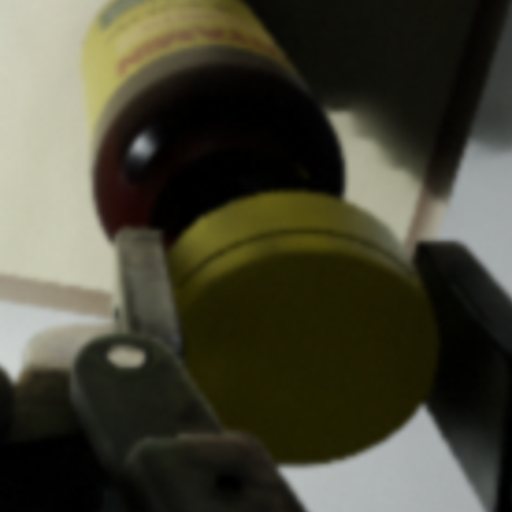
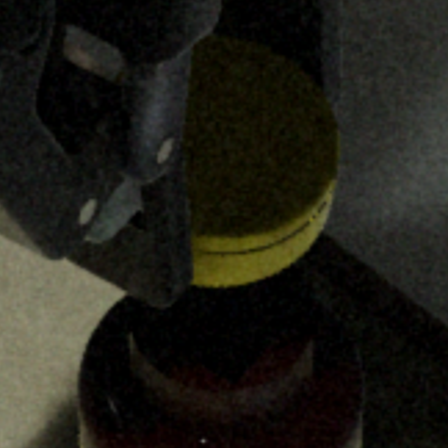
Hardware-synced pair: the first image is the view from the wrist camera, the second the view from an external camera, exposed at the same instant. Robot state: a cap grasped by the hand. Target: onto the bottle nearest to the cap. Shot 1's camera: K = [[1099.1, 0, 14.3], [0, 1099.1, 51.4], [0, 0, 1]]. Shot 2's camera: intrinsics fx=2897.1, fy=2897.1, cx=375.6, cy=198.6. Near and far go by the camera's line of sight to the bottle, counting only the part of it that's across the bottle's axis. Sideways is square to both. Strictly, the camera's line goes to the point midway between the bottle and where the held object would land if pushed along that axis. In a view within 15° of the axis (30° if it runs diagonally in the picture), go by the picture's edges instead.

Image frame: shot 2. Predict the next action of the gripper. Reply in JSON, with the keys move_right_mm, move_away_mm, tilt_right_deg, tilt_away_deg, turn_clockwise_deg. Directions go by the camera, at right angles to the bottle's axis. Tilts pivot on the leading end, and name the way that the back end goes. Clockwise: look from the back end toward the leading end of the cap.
{"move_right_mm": 2.3, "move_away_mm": -3.1, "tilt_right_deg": -6, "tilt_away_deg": 6, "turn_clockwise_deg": 0}
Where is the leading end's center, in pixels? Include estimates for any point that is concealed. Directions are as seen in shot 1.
(282, 302)
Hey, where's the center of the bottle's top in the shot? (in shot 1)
(236, 230)
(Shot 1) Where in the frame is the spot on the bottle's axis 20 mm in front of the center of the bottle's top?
(256, 282)
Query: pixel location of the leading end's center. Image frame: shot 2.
(209, 180)
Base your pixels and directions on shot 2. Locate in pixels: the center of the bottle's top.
(222, 313)
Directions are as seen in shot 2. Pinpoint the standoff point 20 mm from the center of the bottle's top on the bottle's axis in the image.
(223, 244)
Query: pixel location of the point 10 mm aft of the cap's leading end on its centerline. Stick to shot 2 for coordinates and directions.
(216, 148)
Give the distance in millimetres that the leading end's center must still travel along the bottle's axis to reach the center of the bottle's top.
33.2 mm
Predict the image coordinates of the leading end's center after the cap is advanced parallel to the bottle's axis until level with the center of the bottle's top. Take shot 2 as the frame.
(209, 298)
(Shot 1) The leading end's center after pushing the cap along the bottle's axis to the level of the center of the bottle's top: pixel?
(244, 211)
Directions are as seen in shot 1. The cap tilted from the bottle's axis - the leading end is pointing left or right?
right
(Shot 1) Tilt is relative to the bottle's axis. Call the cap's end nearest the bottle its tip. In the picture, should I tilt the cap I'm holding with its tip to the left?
Yes
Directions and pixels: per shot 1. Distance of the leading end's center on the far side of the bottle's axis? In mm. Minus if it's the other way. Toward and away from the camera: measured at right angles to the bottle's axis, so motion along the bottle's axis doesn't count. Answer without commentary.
-2.8
